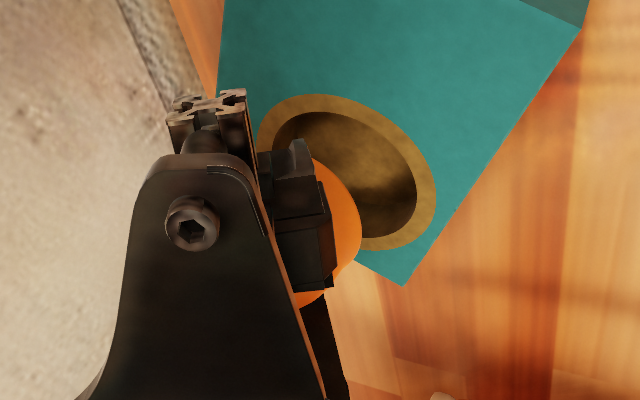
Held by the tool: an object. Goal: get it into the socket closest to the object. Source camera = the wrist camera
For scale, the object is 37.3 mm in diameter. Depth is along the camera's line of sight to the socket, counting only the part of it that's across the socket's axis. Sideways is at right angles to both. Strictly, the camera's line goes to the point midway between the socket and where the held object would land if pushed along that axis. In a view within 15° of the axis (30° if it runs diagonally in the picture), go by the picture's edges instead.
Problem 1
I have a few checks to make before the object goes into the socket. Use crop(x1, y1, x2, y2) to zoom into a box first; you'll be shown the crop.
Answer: crop(190, 10, 510, 330)
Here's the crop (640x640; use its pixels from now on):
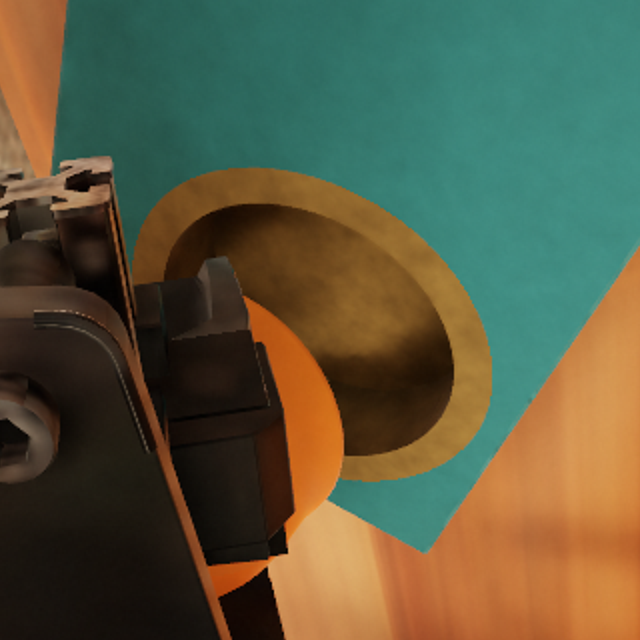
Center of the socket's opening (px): (301, 339)
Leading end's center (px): (227, 405)
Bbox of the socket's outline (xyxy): [163, 203, 453, 456]
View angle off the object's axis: 47 degrees
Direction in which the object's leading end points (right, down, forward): [0.54, -0.45, 0.72]
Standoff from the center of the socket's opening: 6.9 mm
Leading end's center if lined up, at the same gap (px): (279, 372)
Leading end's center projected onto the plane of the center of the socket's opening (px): (249, 373)
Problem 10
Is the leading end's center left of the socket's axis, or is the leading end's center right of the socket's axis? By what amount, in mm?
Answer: Left, 3.2 mm
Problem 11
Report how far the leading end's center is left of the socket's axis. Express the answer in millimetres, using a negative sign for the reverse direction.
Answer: 3.2
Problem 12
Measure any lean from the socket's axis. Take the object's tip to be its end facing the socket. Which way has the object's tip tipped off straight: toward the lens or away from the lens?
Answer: Away from the lens, by 7°.
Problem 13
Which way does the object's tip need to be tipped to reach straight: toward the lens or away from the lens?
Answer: Toward the lens, by 7°.
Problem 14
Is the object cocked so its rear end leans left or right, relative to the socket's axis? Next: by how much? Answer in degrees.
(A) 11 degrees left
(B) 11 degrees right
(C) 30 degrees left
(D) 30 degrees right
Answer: A
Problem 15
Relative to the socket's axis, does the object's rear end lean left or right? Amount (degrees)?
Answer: Left, 11 degrees
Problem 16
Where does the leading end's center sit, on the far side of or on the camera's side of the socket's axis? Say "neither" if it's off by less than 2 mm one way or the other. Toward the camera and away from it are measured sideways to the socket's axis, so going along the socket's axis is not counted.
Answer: Far side
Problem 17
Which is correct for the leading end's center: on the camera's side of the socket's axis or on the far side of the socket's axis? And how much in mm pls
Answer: Far side, 11.7 mm
